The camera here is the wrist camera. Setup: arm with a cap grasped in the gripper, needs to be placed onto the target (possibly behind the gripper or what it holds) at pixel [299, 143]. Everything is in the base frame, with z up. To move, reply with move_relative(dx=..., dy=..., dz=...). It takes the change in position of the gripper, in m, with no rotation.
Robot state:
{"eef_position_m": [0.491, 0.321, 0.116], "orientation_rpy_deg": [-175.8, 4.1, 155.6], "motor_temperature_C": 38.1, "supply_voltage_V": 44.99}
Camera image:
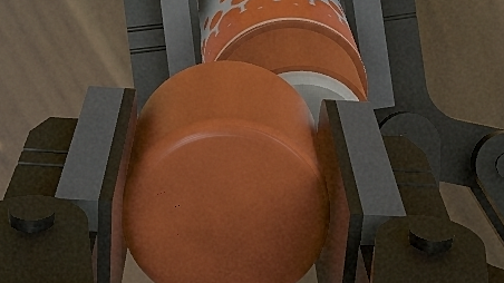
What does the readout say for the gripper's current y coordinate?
0.321
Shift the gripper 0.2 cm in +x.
move_relative(dx=0.002, dy=0.000, dz=0.000)
